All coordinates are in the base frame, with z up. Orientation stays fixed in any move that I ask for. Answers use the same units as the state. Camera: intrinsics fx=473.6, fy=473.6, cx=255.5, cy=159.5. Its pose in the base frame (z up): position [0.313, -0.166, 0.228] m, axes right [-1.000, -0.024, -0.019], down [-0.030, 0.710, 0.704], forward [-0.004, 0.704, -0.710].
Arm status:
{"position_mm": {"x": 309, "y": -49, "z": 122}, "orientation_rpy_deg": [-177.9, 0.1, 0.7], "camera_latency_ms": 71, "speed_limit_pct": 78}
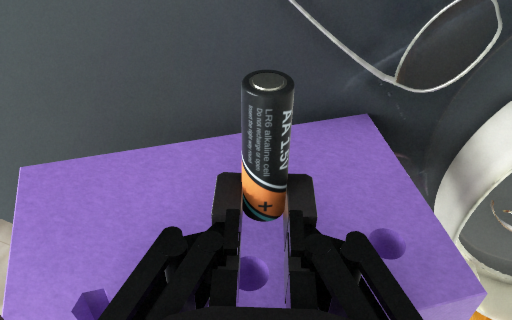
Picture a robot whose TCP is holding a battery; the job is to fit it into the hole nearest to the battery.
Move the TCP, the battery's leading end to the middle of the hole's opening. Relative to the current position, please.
{"x": 4, "y": 34, "z": 3}
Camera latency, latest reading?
71 ms
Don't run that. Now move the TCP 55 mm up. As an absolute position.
{"x": 309, "y": -49, "z": 177}
